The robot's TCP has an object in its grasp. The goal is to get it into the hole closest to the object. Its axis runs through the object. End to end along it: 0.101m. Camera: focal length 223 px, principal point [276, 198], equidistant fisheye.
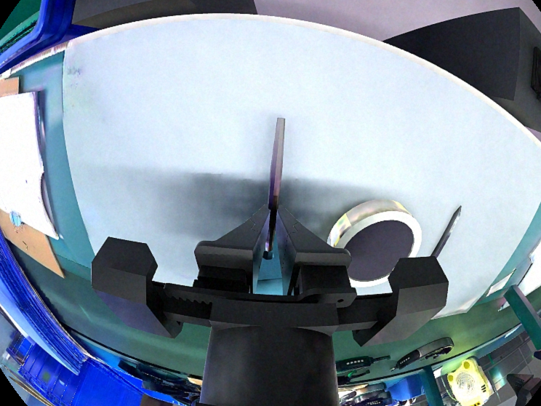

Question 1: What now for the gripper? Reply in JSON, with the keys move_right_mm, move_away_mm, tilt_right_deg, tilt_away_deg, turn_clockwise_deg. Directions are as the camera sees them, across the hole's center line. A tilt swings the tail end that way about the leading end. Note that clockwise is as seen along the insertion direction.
{"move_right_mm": -0.2, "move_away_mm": 0.2, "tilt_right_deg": 4, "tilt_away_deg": -1, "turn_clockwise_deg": 0}
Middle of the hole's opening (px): [267, 255]
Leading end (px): [268, 249]
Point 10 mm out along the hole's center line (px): [269, 246]
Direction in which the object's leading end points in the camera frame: [-0.09, 0.89, 0.44]
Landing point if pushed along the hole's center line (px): [267, 255]
